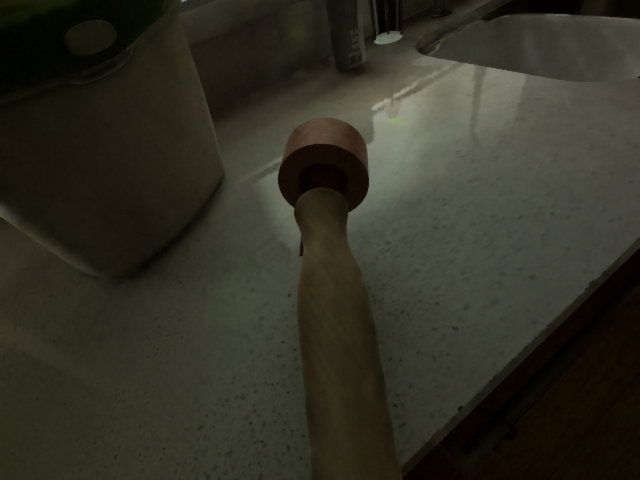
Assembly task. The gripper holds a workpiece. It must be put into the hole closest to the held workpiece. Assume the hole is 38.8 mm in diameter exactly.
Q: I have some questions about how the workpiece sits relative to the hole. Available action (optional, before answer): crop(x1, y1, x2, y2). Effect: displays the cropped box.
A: crop(160, 100, 470, 410)
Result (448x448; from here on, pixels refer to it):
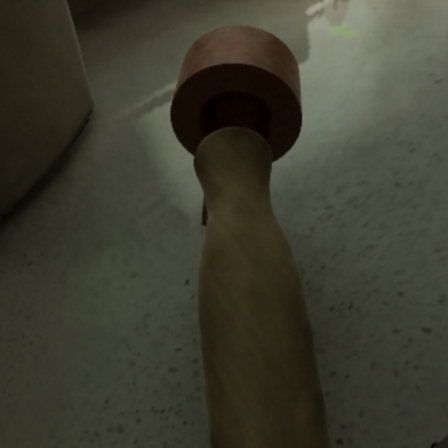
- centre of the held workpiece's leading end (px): (232, 153)
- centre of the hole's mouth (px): (235, 122)
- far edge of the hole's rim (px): (232, 151)
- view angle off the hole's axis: 37.7°
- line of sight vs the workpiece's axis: 39.5°
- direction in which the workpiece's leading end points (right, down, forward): [-0.08, -0.71, 0.70]
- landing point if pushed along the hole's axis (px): (235, 126)

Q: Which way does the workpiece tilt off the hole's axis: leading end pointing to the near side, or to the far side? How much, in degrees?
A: far side, 2.7°

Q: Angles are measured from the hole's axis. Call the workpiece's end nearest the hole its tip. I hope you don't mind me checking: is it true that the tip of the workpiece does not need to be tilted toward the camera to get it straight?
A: No

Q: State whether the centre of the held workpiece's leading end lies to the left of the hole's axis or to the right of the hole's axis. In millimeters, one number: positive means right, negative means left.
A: -0.1

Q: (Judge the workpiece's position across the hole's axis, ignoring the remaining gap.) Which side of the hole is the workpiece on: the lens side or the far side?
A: the far side

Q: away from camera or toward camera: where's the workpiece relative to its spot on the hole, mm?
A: away from camera, 2.4 mm

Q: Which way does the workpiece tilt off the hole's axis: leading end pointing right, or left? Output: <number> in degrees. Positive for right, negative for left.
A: -8.5

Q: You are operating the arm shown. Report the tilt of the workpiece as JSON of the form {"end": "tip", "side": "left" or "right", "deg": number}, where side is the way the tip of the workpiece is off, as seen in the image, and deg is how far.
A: {"end": "tip", "side": "left", "deg": 8.5}
